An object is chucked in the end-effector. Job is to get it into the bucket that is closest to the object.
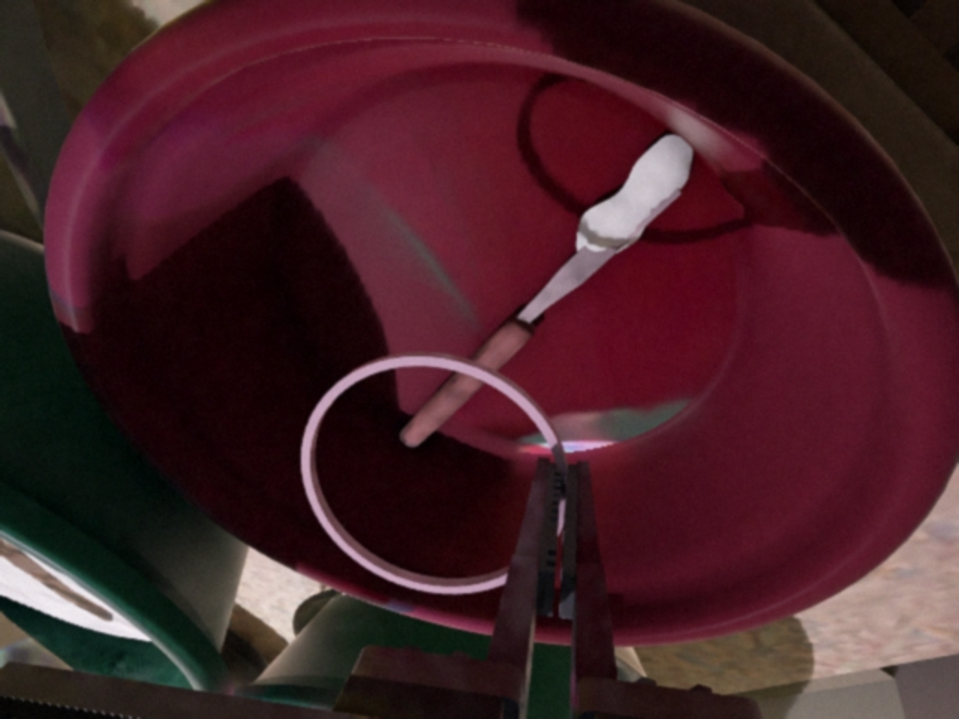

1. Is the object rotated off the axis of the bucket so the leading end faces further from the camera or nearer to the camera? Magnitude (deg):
Further, 22°
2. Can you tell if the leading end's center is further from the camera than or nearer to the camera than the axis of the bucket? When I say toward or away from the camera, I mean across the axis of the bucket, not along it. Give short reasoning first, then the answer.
Leading end at [433, 477], bucket at [449, 446]
Gap along the axis ≈ 28.7 mm
Pushed straight in, it lands at [456, 412]
Its miss has a component of 35.3 px nearer to the camera
Scale that way ≈ 1.69 px/mm
Offset = 35.3 / 1.69 = 20.9 mm
Final answer: Nearer
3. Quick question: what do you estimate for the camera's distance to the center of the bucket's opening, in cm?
22.7 cm
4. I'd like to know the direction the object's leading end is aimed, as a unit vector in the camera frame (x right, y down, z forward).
[0.16, -0.36, 0.92]
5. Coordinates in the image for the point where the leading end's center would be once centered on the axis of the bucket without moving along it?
[427, 511]
